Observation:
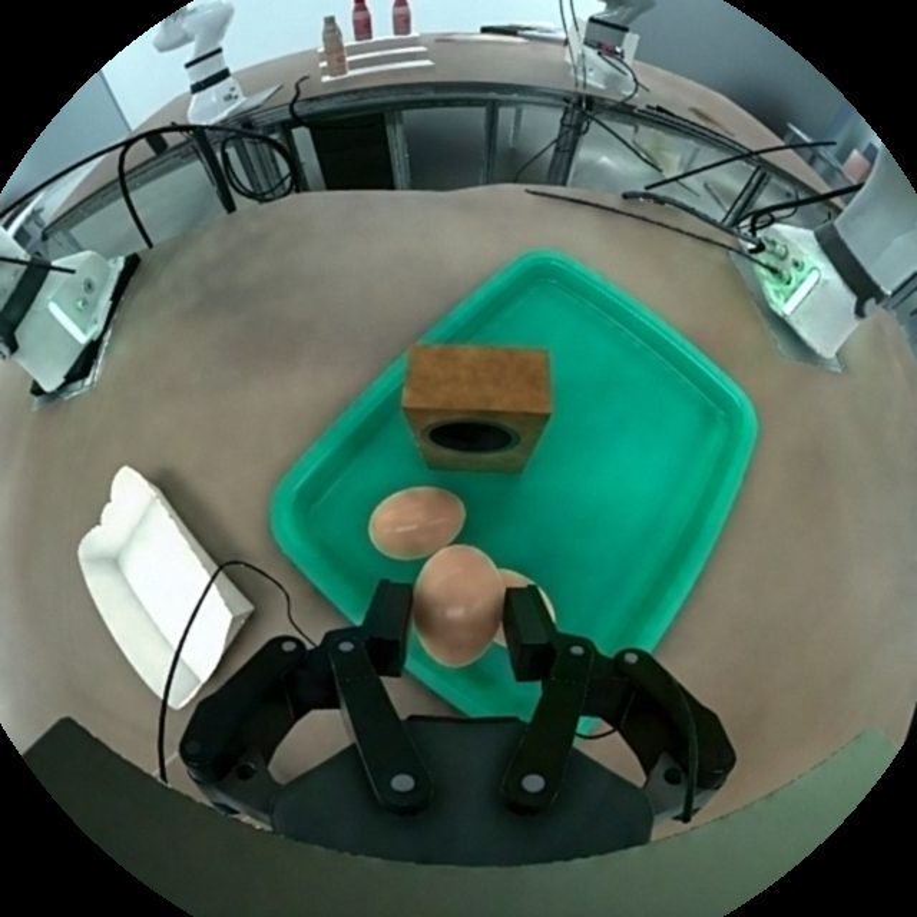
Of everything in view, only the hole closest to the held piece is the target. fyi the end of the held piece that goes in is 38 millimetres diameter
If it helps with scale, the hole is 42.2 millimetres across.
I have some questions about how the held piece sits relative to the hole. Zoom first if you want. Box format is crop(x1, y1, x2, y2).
crop(220, 310, 640, 730)
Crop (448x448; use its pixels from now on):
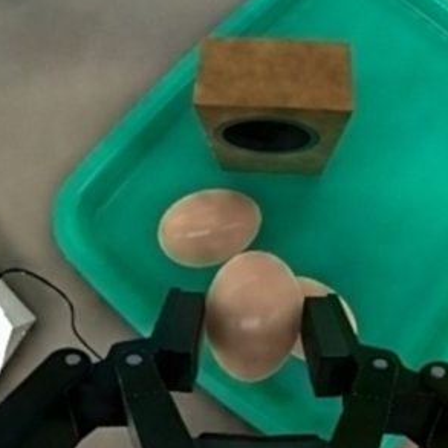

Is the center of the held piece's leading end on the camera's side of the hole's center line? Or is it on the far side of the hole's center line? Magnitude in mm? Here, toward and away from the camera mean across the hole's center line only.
Camera's side, 2.7 mm

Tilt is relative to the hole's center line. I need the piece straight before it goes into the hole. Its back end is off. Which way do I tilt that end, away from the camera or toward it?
Toward the camera.

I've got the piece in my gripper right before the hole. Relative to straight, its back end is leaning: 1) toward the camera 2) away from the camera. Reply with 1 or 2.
2
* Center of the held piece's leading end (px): (258, 251)
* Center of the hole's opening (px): (266, 137)
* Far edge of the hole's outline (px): (265, 151)
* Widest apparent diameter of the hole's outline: 89 px
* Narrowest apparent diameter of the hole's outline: 31 px
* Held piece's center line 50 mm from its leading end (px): (249, 359)
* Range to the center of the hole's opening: 18.5 cm
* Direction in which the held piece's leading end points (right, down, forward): [0.08, -0.98, 0.18]
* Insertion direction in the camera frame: [0.06, -0.95, 0.29]
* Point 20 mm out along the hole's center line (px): (264, 178)
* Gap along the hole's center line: 53.4 mm
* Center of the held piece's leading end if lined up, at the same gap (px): (260, 251)
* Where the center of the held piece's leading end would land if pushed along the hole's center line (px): (265, 135)
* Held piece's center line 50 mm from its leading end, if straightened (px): (252, 363)
